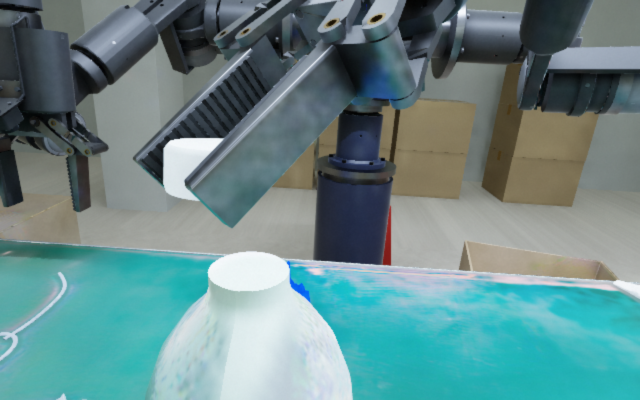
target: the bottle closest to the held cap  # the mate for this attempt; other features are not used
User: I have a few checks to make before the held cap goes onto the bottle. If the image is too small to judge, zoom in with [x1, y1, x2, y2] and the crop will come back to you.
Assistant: [110, 110, 350, 350]
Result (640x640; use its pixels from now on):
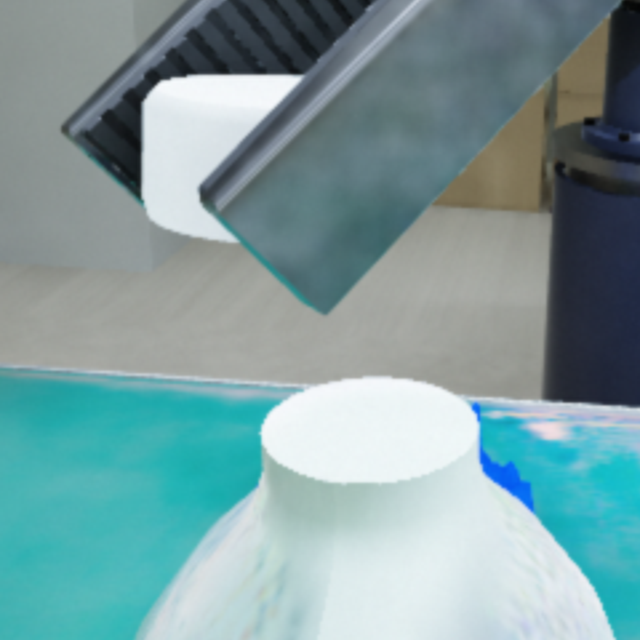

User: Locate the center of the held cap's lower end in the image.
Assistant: [279, 209]

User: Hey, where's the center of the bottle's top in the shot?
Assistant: [372, 425]

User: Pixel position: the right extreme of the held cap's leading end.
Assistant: [405, 212]

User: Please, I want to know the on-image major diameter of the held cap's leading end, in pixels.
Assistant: 260

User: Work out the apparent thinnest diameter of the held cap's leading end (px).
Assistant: 64

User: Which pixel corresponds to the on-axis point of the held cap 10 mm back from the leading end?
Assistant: [279, 140]

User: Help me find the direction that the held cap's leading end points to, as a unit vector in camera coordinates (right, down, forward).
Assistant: [-0.08, 0.96, 0.27]

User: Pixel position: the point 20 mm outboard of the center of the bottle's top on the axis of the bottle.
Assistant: [372, 293]

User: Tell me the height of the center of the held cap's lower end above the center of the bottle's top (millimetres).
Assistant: 28

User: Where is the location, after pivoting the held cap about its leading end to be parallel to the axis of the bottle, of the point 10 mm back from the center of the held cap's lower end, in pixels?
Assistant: [277, 140]

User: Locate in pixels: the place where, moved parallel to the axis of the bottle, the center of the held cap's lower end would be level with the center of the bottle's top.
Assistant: [284, 383]

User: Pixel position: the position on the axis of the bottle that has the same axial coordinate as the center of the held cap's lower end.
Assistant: [372, 240]

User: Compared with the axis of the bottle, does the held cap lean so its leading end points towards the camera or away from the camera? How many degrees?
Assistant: 2° towards

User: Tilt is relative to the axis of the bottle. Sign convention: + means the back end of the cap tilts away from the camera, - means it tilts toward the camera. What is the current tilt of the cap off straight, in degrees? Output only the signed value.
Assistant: +2

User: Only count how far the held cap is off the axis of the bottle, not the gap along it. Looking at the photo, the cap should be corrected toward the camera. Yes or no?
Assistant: Yes

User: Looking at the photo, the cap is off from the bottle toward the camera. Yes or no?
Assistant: No

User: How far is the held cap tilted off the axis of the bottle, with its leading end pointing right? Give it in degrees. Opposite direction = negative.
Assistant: -2

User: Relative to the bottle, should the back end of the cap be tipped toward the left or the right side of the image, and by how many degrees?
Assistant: Toward the left side, 2 degrees
